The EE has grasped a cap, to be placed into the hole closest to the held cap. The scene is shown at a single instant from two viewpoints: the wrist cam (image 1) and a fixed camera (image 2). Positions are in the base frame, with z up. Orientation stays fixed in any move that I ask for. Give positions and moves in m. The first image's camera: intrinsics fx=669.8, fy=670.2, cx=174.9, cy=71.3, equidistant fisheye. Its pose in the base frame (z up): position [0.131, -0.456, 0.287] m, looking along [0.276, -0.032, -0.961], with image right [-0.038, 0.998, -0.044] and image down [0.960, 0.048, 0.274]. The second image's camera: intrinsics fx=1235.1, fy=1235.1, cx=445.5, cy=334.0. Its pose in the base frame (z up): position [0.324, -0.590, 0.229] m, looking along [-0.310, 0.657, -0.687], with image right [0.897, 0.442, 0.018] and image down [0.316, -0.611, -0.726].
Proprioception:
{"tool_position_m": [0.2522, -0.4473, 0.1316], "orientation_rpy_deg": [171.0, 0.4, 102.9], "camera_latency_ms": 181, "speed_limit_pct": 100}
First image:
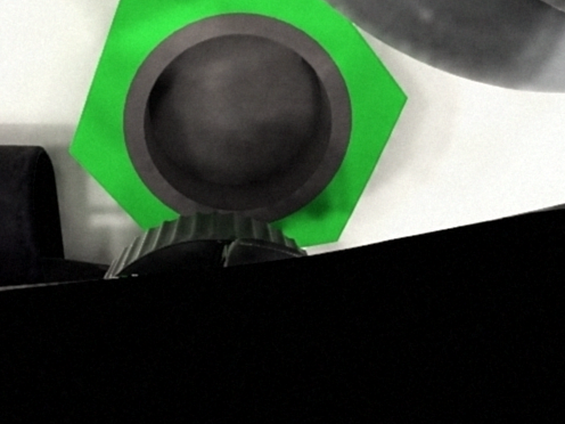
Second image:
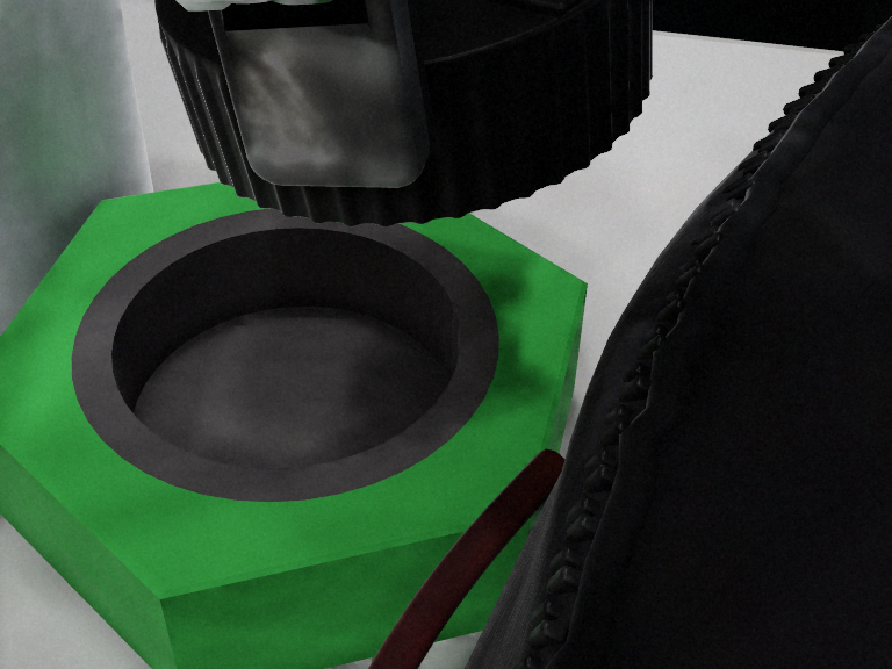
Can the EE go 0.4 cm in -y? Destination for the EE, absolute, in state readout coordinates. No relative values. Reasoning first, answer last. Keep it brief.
Now at [0.2522, -0.4473, 0.1316]
Move by [0.0000, -0.0040, 0.0000]
x: 0.2522 + 0.0000 = 0.2522
y: -0.4473 - 0.0040 = -0.4513
z: 0.1316 + 0.0000 = 0.1316
So: [0.2522, -0.4513, 0.1316]
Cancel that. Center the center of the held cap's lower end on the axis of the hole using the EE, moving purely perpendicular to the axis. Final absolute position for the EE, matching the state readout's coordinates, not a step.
[0.2181, -0.4397, 0.1316]
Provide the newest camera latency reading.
181 ms
